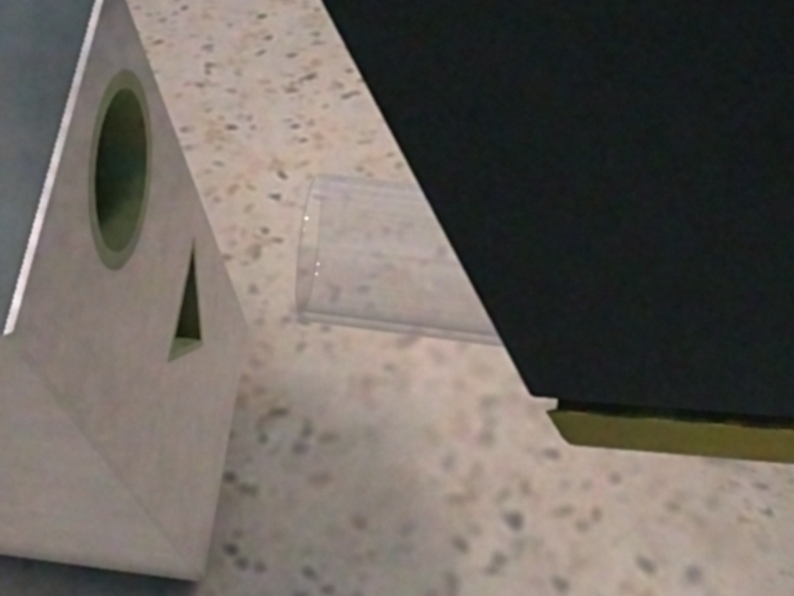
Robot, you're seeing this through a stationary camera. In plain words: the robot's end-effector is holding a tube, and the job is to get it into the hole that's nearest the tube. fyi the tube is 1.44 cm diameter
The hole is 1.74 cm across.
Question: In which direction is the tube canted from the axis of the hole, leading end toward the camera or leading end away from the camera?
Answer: Toward
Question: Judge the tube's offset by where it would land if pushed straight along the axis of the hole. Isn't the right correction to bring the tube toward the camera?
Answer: No
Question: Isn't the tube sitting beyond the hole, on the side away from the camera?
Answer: No
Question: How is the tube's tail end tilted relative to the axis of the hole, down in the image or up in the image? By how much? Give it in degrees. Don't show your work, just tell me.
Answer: Down, 2°
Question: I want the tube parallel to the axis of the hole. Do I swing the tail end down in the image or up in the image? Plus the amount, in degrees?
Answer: Up, 2°
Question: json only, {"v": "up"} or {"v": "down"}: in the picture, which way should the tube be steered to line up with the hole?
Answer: {"v": "up"}
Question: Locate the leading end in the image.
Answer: (308, 246)
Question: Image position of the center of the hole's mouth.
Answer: (122, 170)
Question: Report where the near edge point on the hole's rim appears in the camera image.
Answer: (95, 166)
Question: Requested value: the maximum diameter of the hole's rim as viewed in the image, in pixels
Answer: 165 px
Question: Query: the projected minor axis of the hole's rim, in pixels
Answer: 51 px
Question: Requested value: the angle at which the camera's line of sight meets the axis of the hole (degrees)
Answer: 72°
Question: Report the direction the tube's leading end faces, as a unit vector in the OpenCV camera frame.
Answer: [-0.98, -0.11, 0.18]
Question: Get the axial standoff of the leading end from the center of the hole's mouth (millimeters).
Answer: 21.6 mm
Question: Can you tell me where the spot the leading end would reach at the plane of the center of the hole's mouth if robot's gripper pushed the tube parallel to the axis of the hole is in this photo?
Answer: (96, 229)
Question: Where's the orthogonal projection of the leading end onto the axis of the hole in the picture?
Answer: (324, 184)
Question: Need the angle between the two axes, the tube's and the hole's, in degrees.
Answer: 3°
